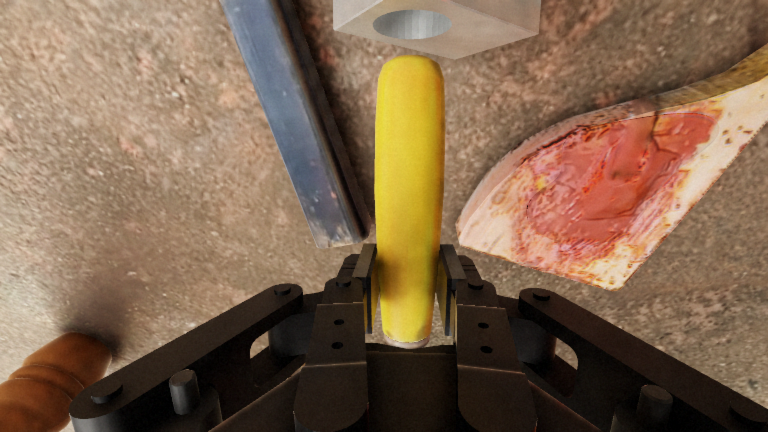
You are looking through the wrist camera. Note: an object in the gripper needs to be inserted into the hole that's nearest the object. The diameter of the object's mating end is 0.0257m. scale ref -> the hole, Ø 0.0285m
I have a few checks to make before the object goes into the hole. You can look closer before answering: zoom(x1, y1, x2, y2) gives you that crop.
zoom(290, 0, 620, 330)
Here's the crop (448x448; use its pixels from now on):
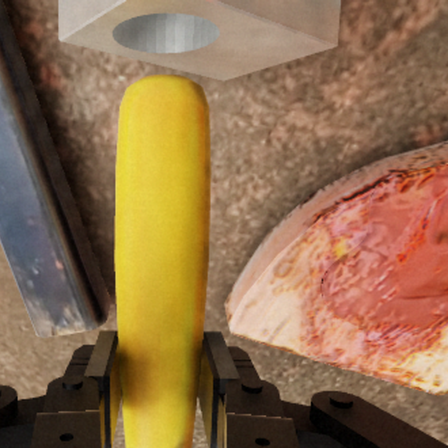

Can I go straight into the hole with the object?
No. Swing the object's tail end 3° toward the viewer, pivoting on its leading end. Move the object 2.4 mm toward the viewer. Then push it straight in.
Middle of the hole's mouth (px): (165, 35)
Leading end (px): (164, 78)
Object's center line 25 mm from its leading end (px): (163, 172)
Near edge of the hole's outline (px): (165, 12)
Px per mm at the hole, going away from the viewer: 1.4
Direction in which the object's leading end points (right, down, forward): [0.00, -0.98, -0.21]
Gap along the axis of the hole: 10.4 mm
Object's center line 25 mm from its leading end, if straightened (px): (162, 171)
